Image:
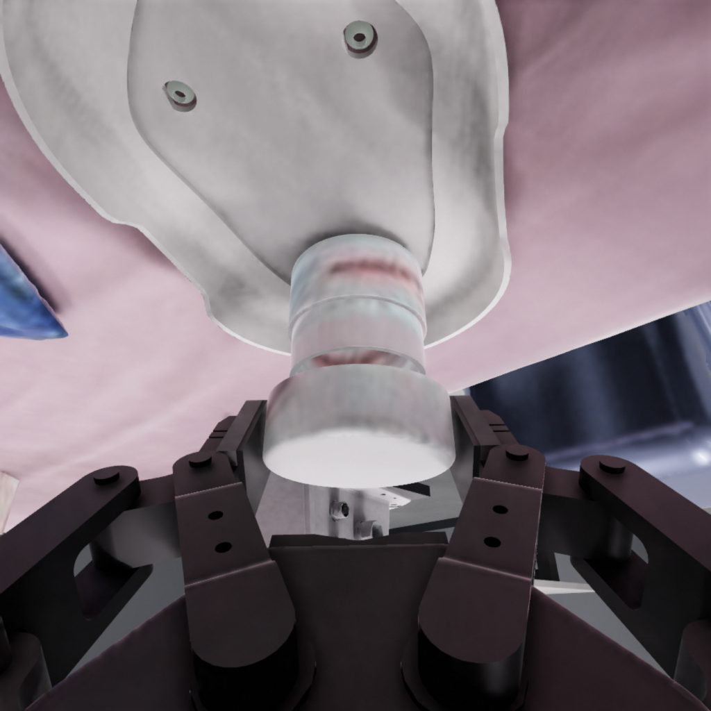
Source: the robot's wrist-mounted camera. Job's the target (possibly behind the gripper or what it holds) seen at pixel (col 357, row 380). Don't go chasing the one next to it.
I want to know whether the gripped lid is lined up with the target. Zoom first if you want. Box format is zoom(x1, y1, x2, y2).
zoom(220, 250, 490, 520)
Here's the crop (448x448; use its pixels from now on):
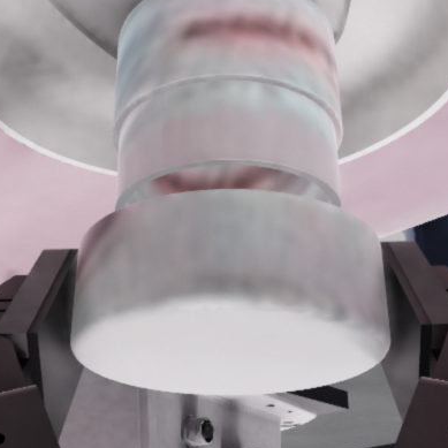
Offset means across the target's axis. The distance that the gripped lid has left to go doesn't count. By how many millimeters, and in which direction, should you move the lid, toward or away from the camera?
7.4 mm away from the camera
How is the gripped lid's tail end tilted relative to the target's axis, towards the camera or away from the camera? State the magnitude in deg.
Towards, 0.3°
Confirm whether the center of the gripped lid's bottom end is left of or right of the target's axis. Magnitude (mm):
Right, 0.1 mm
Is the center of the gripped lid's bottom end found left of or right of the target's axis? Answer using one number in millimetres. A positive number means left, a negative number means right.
-0.1
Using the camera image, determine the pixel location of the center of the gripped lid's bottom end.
x=229, y=257
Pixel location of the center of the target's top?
x=228, y=216
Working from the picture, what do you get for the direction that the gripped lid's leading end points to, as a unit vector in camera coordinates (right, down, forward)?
[0.00, -0.88, 0.48]
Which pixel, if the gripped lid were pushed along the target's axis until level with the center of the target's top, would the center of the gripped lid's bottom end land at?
x=228, y=199
